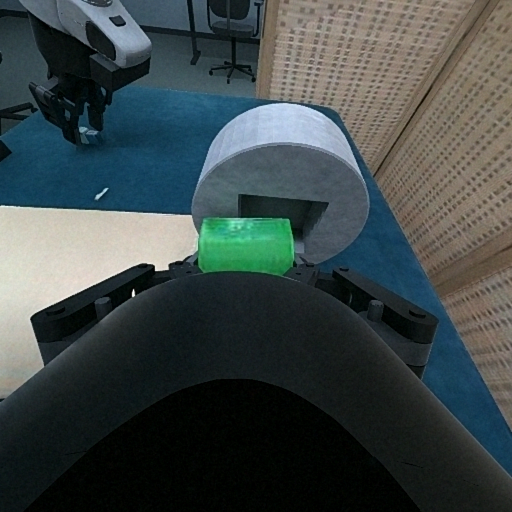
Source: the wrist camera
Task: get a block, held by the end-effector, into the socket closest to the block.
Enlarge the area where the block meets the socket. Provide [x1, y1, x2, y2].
[130, 100, 390, 360]
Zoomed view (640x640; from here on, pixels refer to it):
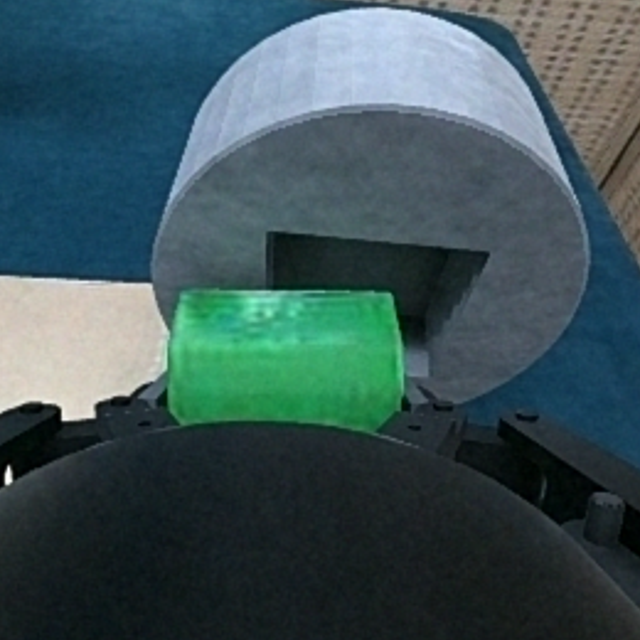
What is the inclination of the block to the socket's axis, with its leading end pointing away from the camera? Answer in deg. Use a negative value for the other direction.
9
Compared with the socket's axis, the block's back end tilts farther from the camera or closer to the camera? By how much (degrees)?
Closer, 9°
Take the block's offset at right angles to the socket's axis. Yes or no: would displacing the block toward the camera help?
Yes
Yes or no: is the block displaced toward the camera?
No
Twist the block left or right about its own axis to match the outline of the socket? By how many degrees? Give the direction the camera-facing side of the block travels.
Right, 3°
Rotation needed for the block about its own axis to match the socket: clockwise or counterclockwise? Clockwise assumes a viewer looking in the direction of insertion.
Clockwise
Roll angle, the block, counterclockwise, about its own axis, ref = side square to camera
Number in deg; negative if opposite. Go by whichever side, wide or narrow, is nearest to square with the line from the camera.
1
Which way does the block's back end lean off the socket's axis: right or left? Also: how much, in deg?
Right, 4°
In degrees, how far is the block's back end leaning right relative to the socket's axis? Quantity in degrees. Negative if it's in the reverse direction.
4
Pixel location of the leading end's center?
(287, 363)
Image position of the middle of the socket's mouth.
(361, 315)
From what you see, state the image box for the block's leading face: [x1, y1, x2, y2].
[180, 288, 391, 421]
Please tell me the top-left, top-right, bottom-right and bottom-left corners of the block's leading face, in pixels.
(180, 288), (391, 290), (369, 421), (205, 420)
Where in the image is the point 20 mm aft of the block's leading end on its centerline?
(286, 407)
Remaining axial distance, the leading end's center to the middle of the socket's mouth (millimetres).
10 mm
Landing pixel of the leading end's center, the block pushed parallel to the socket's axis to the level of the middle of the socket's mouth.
(289, 339)
